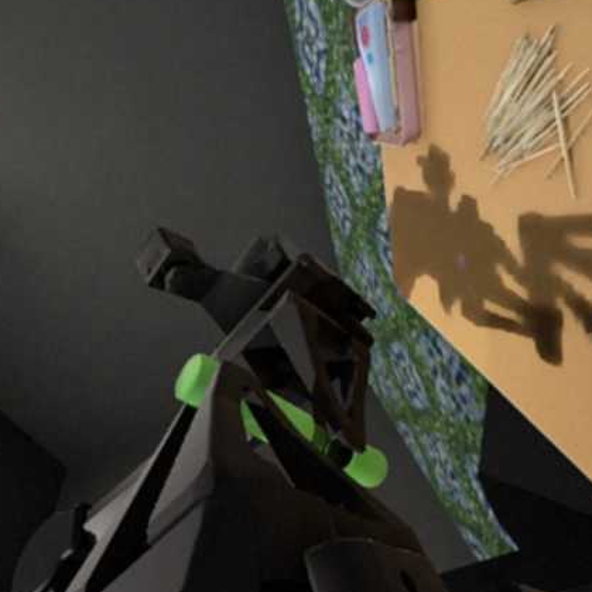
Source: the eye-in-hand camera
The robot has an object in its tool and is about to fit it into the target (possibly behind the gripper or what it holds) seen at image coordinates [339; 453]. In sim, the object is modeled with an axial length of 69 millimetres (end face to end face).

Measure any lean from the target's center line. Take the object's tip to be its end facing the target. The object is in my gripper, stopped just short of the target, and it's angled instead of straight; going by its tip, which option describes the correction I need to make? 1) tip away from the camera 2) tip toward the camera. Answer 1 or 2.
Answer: 1
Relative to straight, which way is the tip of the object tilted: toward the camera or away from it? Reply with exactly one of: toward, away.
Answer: toward
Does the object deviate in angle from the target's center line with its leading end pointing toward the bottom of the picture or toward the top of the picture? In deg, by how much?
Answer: 2 degrees down
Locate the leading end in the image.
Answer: (314, 441)
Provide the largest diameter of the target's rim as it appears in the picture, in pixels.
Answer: 34
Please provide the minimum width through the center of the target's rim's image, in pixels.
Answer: 26
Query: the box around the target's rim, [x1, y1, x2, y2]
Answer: [326, 436, 353, 470]
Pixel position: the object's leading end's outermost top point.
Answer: (321, 427)
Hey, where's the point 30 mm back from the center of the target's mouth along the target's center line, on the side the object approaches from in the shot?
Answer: (295, 431)
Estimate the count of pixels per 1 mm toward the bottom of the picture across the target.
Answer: 2.1
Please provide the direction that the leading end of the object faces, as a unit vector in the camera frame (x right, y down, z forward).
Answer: [0.77, 0.49, 0.42]
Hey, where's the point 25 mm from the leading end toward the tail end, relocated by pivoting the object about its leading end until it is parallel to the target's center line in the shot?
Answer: (274, 422)
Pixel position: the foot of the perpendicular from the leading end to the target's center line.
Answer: (315, 441)
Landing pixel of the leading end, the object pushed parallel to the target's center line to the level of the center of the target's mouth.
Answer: (339, 453)
